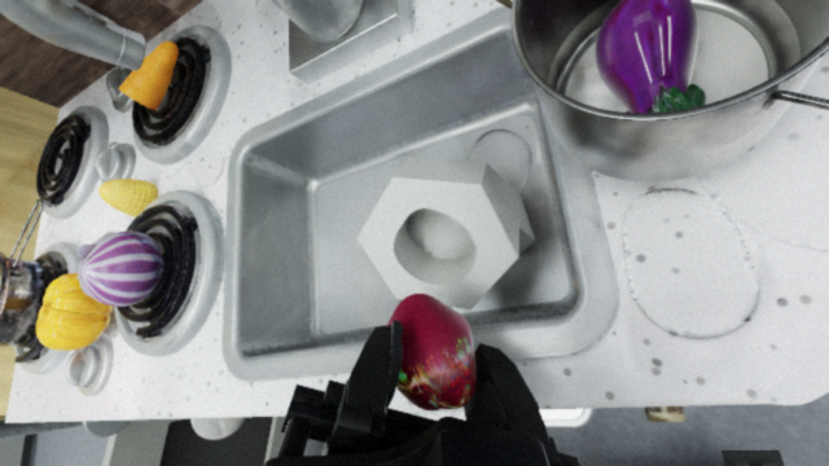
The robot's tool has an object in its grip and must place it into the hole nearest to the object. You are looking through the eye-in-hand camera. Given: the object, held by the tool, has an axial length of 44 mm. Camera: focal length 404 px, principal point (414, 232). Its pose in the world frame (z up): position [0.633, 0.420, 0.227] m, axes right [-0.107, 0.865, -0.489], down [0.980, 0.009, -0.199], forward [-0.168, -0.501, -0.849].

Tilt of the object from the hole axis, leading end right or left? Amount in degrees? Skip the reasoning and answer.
left, 12.1 degrees
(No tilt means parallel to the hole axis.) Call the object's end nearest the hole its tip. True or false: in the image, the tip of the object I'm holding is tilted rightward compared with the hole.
False
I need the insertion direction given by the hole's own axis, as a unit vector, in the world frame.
[-0.63, -0.23, -0.74]
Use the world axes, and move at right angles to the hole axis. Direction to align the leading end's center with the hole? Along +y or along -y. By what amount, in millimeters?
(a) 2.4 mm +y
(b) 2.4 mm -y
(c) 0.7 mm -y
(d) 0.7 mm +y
a
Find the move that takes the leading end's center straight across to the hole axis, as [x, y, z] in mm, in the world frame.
[-20.1, 2.4, 16.3]
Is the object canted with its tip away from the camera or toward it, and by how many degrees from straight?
Tip away from the camera, 14.7°
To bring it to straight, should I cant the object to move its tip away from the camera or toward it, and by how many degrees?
Tip toward the camera, 14.7°
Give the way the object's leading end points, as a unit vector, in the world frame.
[-0.46, -0.51, -0.73]
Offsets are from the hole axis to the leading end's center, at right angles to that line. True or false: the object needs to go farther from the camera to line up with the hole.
False
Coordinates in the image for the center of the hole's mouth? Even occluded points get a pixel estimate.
(434, 248)
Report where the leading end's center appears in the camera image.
(427, 334)
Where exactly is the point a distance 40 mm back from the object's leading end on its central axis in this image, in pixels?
(434, 392)
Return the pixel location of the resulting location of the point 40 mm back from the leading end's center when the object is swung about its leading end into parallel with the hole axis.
(406, 405)
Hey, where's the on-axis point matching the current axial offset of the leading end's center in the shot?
(419, 288)
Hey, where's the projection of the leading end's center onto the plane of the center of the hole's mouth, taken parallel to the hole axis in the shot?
(440, 290)
